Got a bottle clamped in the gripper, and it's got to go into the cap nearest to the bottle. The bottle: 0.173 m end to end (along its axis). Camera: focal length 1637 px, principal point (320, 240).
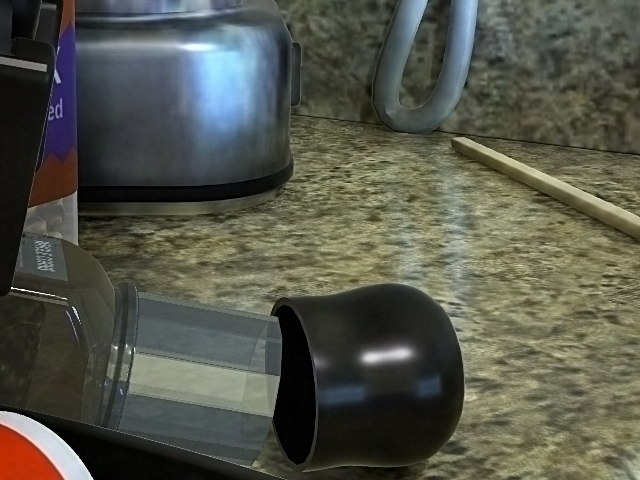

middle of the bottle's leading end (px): (260, 389)
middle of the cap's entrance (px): (290, 384)
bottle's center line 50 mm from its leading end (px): (73, 358)
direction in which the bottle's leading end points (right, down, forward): [0.95, 0.18, 0.24]
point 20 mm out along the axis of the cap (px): (217, 391)
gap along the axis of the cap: 7 mm
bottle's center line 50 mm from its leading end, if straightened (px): (72, 408)
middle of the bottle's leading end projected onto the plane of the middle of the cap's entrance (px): (286, 387)
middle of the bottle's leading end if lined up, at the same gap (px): (263, 387)
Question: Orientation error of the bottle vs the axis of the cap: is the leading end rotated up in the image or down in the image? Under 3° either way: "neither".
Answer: down
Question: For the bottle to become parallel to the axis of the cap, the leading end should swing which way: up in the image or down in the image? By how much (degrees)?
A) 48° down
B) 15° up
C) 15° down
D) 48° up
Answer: B
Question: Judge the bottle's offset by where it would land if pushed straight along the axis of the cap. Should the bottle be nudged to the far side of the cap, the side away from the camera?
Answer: No
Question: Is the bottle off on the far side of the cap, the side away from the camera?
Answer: Yes
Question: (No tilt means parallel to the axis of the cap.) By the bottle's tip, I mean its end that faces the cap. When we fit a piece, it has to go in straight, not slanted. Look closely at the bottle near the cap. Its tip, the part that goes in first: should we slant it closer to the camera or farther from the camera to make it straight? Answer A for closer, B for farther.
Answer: B
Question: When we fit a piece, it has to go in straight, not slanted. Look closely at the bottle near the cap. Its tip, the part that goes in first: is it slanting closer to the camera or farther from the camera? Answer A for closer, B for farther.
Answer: A
